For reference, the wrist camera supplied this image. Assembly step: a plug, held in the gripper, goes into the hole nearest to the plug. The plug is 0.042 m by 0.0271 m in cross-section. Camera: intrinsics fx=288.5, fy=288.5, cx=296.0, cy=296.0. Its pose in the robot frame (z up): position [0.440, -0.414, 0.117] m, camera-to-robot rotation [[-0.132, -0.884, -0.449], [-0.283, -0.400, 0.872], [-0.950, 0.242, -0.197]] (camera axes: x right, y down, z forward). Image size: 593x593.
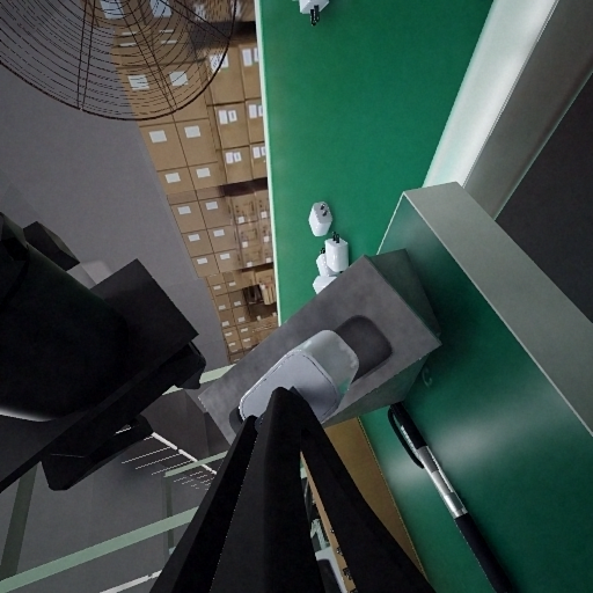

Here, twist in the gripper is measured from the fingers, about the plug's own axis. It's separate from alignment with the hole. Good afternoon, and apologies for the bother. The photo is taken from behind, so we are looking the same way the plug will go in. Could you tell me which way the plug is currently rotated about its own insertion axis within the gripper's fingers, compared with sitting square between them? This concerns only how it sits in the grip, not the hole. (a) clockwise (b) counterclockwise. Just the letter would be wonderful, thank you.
b

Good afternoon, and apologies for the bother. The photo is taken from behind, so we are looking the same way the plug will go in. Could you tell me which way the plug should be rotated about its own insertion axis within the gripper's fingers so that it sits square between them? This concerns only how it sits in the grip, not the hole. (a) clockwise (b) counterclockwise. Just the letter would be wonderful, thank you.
a

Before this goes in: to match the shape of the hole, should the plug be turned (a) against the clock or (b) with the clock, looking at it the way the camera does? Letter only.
b

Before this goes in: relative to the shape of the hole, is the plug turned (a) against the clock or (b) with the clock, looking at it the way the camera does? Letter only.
a

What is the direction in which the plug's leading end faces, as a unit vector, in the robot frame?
[-0.41, 0.74, -0.54]

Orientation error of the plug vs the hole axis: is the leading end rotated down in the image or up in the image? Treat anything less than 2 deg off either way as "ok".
ok

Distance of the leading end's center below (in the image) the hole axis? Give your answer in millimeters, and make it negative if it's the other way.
1.8

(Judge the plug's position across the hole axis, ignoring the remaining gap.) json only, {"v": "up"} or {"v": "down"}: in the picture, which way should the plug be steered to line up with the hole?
{"v": "up"}

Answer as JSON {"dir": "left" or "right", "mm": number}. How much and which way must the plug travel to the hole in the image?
{"dir": "right", "mm": 11.0}

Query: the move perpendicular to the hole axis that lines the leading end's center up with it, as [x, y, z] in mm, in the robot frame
[1.7, -5.7, -9.4]
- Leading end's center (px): (318, 369)
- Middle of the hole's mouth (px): (348, 354)
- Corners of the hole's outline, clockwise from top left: (301, 355), (361, 308), (400, 354), (335, 399)
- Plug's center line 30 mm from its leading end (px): (297, 390)
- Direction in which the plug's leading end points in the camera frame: [0.36, -0.07, 0.93]
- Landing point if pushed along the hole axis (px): (329, 356)
